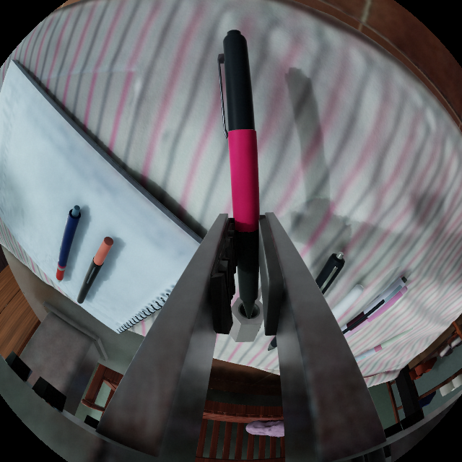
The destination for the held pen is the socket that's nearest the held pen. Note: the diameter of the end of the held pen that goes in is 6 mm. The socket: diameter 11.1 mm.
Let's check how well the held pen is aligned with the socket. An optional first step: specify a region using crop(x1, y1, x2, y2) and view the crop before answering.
crop(200, 280, 300, 380)
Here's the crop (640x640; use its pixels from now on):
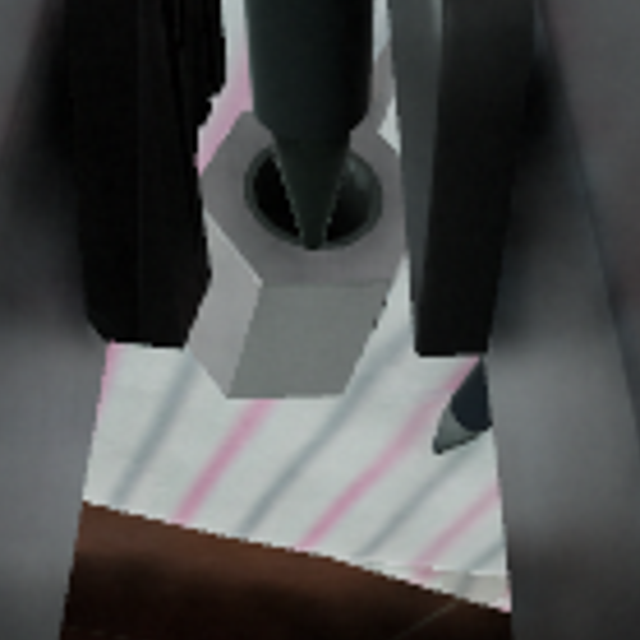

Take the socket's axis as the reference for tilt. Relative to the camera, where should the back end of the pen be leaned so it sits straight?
Toward the camera

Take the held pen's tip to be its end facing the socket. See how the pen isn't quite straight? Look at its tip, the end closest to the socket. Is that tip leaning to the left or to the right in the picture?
Right

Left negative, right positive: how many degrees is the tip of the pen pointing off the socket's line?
12°

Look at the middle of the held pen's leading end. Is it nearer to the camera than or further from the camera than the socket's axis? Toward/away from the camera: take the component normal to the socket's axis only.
Nearer

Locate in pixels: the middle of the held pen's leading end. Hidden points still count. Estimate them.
(313, 242)

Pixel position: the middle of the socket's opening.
(314, 191)

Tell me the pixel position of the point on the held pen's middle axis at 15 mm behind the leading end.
(311, 113)

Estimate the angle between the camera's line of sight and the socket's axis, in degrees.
38

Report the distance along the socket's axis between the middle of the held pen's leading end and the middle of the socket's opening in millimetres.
2.1 mm

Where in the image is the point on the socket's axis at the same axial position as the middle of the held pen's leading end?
(318, 178)

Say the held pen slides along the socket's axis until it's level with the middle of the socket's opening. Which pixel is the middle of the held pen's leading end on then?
(309, 254)
